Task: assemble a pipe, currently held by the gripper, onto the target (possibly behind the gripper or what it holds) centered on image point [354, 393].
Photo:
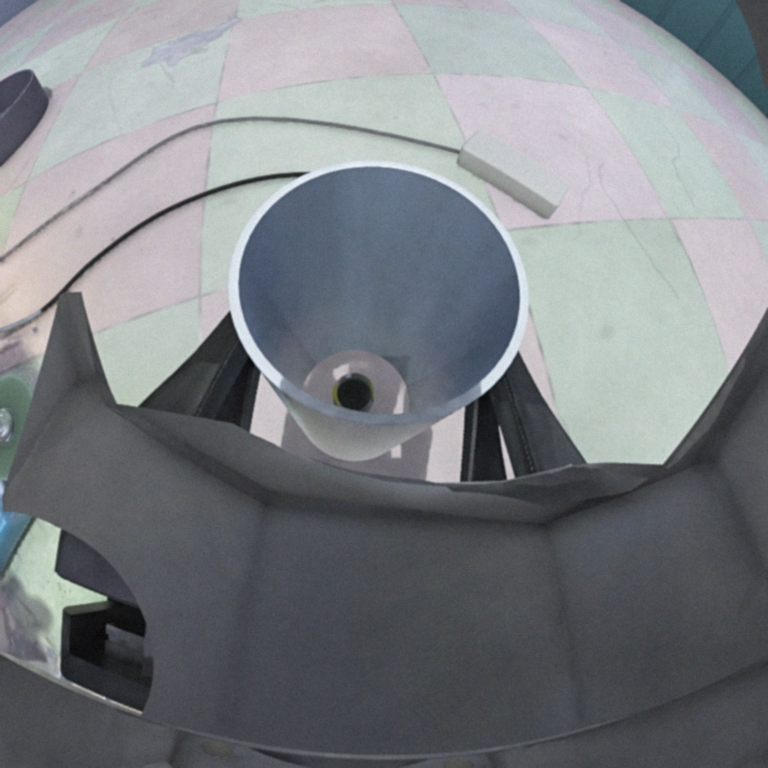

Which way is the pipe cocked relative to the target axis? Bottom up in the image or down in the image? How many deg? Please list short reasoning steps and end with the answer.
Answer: Bottom at x=354, y=402
50 mm back along its center line: x=360, y=377
If it were straight, that would be at x=359, y=377
The difference has a component of 0.2 px up in the image
At about 2.49 px/mm, that's 0.2 / 2.49 = 0.1 mm
Its upper end leans asin(0.1 / 50) = 0° that way
Answer: 0°
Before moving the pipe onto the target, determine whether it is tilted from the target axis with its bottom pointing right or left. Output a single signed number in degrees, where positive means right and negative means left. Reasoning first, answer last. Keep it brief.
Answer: Bottom at x=354, y=402
50 mm back along its center line: x=360, y=377
If it were straight, that would be at x=359, y=377
The difference has a component of 1.1 px right
At about 2.57 px/mm, that's 1.1 / 2.57 = 0.4 mm
Its upper end leans asin(0.4 / 50) = 0° that way
Answer: 0
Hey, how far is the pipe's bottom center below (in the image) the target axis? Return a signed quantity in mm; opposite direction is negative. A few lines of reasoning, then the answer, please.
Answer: Bottom at x=354, y=402, target at x=354, y=393
Gap along the axis ≈ 9.0 mm
Pushed straight on, it lands at x=354, y=405
Its miss has a component of 12.4 px down in the image
Scale that way ≈ 1.83 px/mm
Offset = 12.4 / 1.83 = 6.8 mm
Answer: 6.8
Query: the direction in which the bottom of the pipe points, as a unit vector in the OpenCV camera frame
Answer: [-0.11, 0.24, 0.96]
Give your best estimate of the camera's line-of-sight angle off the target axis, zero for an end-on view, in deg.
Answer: 13
